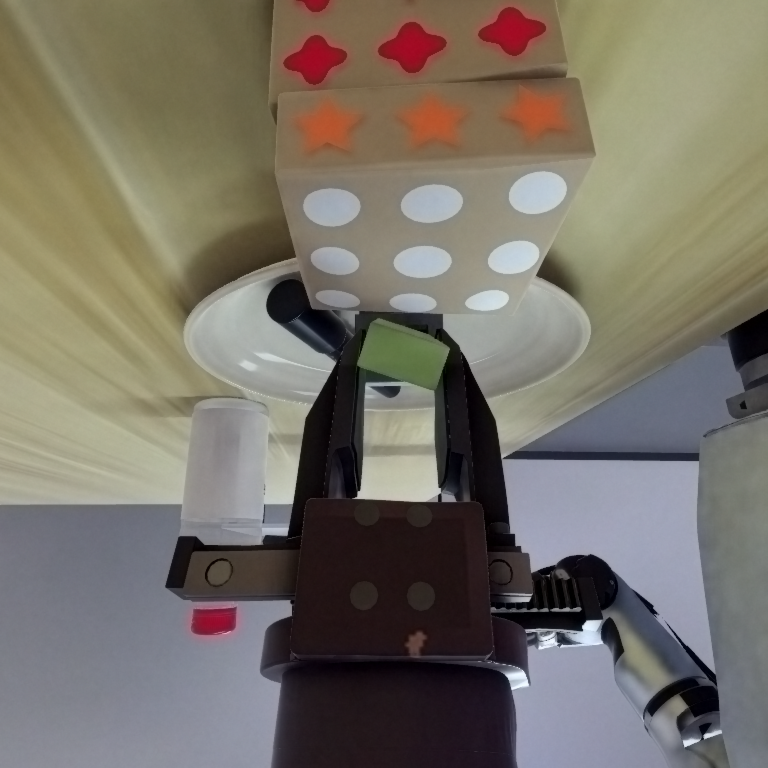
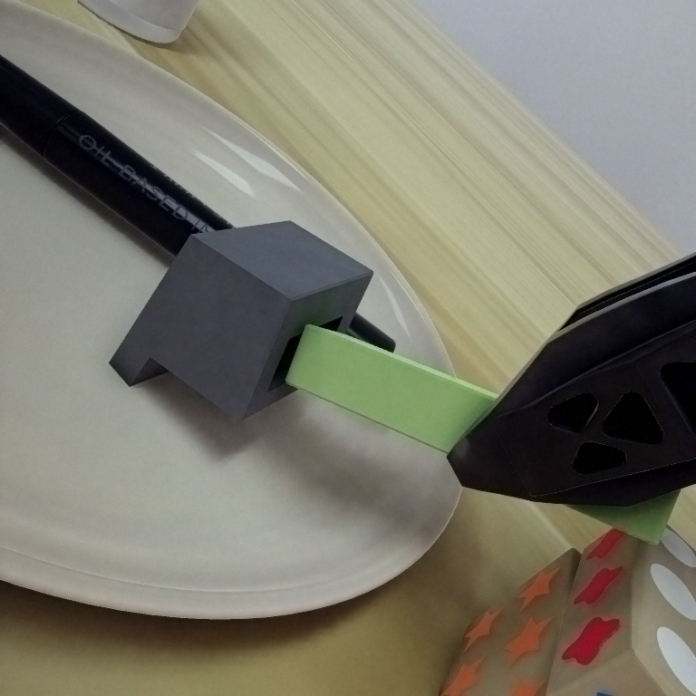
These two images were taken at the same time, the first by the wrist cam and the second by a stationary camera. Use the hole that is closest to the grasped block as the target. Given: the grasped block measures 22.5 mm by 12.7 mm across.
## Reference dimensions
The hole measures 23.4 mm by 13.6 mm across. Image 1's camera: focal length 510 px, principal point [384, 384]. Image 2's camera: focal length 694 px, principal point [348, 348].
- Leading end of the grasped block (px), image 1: [399, 341]
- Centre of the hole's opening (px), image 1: [400, 341]
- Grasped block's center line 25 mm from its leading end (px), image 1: [400, 345]
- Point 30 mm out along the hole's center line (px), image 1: [400, 328]
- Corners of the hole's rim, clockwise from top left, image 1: [371, 325], [428, 324], [428, 356], [372, 357]
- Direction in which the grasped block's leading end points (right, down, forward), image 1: [0.01, -0.14, 0.99]
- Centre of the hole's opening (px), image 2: [306, 352]
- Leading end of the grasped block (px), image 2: [316, 356]
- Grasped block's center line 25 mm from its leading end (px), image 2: [421, 400]
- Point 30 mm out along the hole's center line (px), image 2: [423, 431]
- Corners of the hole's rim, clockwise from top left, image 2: [289, 338], [343, 315], [321, 364], [265, 393]
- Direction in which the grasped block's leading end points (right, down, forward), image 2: [-0.86, -0.35, 0.36]
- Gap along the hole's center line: 2.2 mm
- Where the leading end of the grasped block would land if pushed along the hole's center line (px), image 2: [308, 351]
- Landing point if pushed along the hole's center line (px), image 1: [399, 341]

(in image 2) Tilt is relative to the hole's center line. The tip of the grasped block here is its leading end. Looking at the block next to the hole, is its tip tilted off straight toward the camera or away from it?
Its tip is tilted off away from the camera.

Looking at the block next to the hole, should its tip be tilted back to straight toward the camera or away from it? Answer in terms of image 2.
Its tip should be tilted back toward the camera.

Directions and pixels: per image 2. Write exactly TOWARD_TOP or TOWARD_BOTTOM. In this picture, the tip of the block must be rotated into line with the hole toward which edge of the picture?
TOWARD_TOP

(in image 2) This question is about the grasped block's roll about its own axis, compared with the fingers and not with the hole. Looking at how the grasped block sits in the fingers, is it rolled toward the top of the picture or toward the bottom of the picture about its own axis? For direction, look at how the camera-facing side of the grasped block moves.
Up

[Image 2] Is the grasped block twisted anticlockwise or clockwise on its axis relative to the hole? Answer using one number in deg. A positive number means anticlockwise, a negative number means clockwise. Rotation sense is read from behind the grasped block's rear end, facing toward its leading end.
-19

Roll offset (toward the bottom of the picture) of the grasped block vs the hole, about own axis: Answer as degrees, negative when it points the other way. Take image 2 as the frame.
-19
